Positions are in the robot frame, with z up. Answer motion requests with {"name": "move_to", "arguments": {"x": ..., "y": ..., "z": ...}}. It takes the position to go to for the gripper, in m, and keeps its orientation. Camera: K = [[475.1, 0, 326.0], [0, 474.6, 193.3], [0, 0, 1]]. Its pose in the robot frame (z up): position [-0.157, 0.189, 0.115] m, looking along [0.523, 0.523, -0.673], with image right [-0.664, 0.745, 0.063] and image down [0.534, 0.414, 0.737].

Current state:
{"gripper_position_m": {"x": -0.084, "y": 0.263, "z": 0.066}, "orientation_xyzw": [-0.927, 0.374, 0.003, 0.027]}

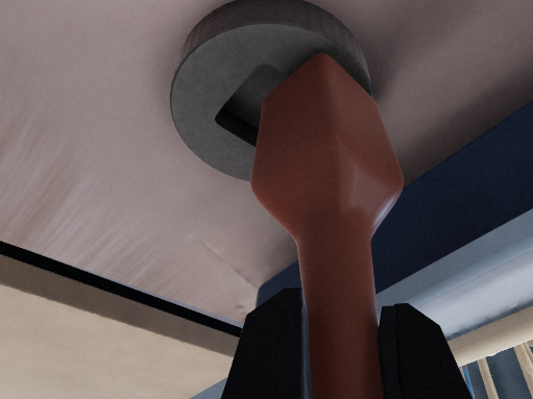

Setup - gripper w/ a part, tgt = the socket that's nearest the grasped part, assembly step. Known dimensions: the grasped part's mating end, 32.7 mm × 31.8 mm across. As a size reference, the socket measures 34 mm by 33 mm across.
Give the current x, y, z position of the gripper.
{"x": -0.084, "y": 0.263, "z": 0.066}
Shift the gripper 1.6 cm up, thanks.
{"name": "move_to", "arguments": {"x": -0.084, "y": 0.263, "z": 0.082}}
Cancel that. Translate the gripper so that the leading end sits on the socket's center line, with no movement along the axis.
{"name": "move_to", "arguments": {"x": -0.068, "y": 0.255, "z": 0.066}}
